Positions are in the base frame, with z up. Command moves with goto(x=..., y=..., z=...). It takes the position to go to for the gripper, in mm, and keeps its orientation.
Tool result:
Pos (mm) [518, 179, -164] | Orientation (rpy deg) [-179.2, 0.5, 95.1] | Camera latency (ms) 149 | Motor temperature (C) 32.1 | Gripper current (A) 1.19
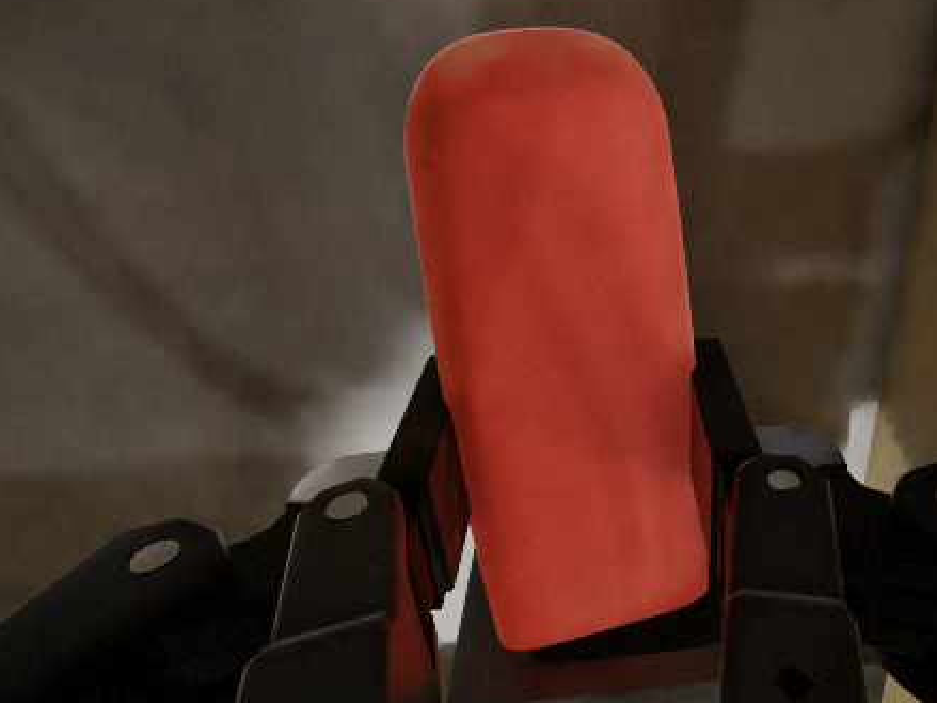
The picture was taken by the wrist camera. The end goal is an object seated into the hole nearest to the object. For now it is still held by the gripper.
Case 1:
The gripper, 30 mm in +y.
goto(x=518, y=209, z=-164)
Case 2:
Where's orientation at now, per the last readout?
[-179.2, 0.5, 95.1]
